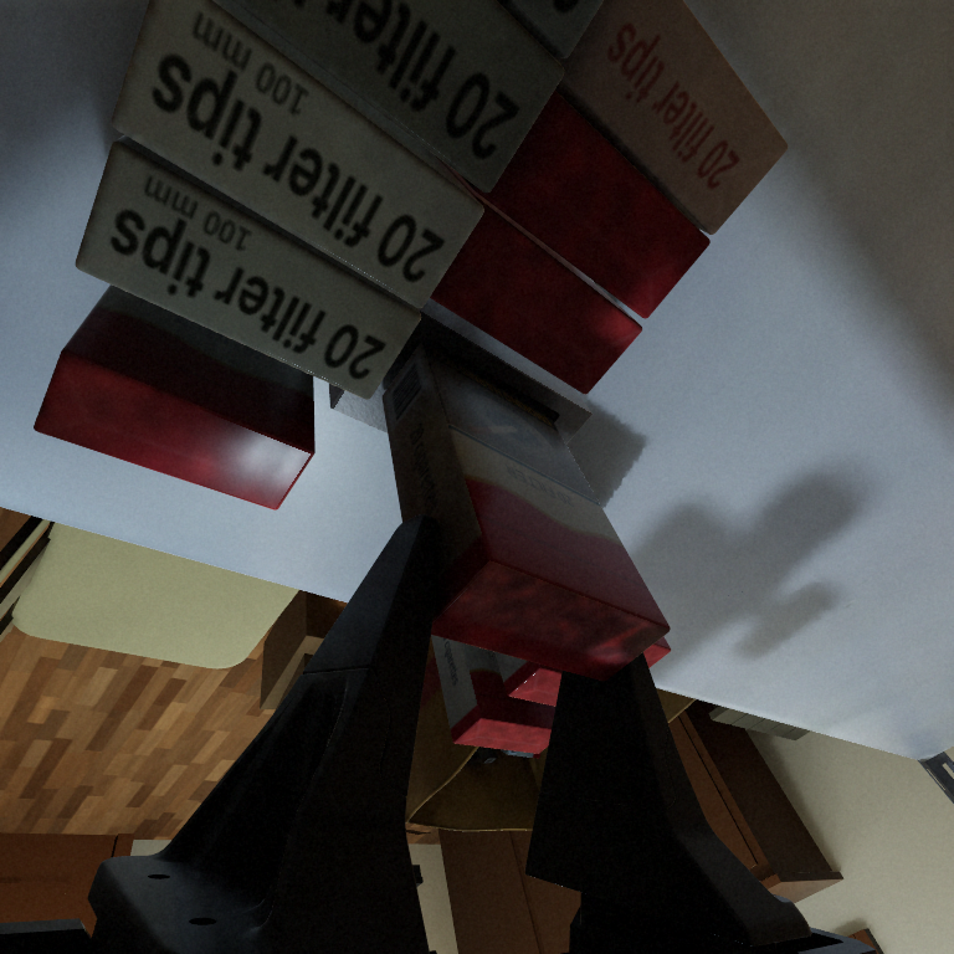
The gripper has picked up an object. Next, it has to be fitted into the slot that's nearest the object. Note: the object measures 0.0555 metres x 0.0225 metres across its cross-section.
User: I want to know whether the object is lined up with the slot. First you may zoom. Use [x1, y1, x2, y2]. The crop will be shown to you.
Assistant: [210, 140, 760, 690]
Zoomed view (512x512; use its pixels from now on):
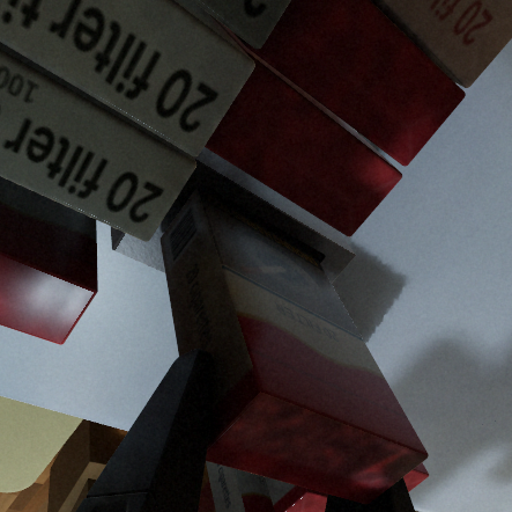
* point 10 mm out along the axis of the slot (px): (257, 264)

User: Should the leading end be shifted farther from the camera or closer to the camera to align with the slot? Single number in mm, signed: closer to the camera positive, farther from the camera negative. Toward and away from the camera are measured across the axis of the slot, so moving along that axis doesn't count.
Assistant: -2.6

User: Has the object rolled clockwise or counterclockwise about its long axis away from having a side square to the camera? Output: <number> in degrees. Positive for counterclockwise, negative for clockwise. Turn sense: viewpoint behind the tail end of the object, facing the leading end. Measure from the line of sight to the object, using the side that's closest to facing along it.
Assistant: 34
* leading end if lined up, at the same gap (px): (252, 252)
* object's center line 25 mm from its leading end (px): (259, 292)
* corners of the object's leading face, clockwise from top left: (196, 185), (319, 260), (280, 302), (158, 239)
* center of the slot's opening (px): (250, 248)
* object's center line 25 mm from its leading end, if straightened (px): (261, 291)
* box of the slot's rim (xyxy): [165, 184, 326, 300]
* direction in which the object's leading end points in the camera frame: [-0.21, -0.63, 0.75]
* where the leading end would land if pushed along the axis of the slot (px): (241, 246)

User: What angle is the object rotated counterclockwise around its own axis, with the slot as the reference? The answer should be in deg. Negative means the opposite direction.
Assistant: -2

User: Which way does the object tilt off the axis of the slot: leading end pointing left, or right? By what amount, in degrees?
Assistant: 1 deg right
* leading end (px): (243, 250)
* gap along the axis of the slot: 2.8 mm
